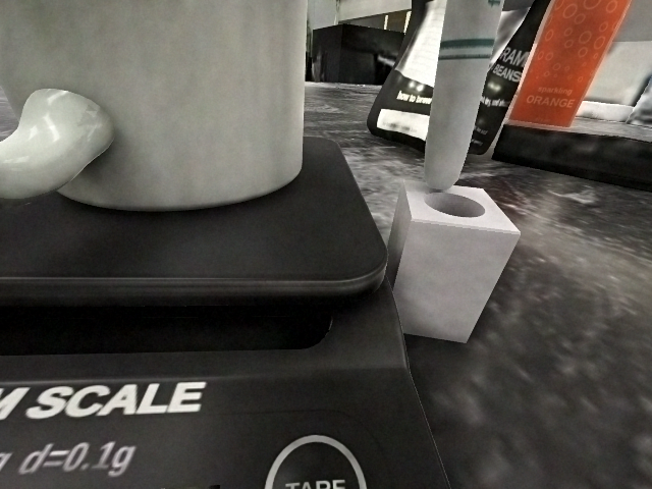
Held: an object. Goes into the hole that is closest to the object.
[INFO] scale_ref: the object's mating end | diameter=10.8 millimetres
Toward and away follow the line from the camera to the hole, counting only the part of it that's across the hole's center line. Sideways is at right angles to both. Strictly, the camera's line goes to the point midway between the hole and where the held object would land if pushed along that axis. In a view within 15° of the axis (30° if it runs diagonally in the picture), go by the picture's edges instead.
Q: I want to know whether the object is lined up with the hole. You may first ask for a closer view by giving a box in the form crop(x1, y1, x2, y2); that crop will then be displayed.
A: crop(300, 40, 530, 270)
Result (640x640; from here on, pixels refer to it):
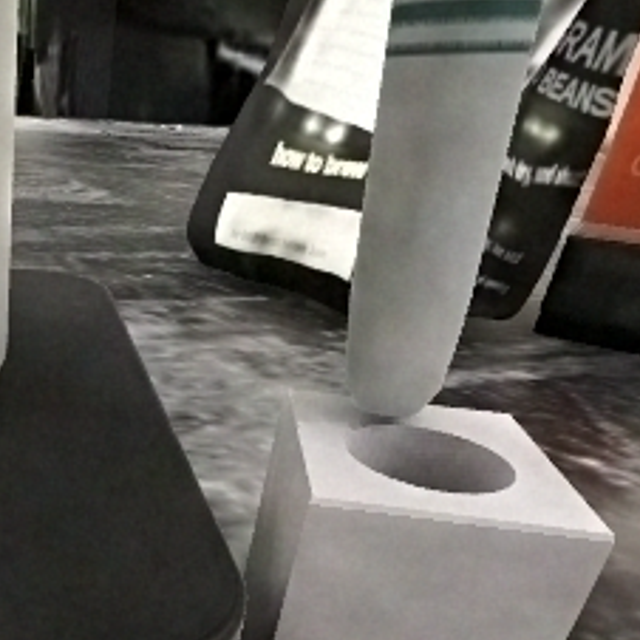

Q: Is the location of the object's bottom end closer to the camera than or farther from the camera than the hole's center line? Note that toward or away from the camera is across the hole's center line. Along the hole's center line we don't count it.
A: Farther

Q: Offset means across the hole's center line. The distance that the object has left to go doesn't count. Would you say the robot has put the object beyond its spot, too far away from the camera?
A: Yes

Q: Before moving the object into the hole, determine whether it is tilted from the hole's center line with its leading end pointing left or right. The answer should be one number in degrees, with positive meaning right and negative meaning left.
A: 5.1

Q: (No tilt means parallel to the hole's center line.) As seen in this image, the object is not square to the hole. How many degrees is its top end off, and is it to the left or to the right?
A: 5.1 degrees, to the left
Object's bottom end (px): [386, 411]
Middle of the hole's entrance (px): [428, 456]
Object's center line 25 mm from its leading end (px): [442, 123]
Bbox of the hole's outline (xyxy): [345, 425, 516, 494]
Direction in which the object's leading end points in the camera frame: [0.02, 0.85, 0.52]
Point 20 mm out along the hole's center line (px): [507, 221]
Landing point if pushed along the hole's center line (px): [383, 421]
